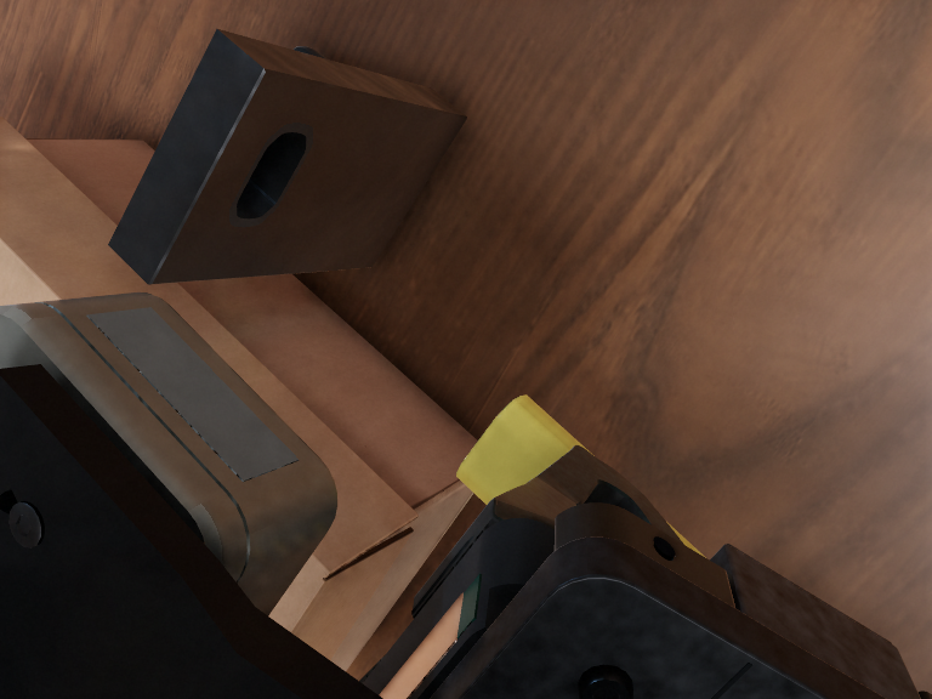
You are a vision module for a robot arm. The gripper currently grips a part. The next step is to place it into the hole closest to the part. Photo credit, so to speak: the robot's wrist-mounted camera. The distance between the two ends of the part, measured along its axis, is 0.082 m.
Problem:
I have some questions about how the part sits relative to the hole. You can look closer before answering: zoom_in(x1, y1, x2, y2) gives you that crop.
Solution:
zoom_in(30, 0, 580, 550)
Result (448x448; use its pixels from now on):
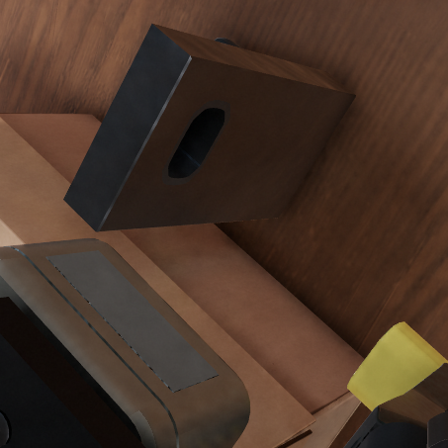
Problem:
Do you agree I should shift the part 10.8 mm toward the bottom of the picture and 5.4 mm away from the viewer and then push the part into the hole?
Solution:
No. That move goes the wrong way. Shift the part 10.8 mm toward the top of the picture and 5.4 mm away from the viewer. Then slide it straight in.
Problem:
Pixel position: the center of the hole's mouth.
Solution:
(196, 143)
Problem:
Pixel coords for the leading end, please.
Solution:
(375, 354)
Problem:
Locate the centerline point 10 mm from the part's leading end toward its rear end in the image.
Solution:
(401, 379)
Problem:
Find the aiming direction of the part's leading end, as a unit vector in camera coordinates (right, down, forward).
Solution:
[-0.72, -0.64, 0.28]
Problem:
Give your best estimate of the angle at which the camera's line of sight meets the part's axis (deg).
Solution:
78 degrees
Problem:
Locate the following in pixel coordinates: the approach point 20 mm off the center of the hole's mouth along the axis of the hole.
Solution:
(240, 182)
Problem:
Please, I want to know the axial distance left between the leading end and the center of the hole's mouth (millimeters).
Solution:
87.6 mm
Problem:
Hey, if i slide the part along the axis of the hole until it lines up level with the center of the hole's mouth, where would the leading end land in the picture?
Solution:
(165, 163)
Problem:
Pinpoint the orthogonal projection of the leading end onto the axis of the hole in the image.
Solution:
(403, 328)
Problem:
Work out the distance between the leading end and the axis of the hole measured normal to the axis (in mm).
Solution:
12.1 mm
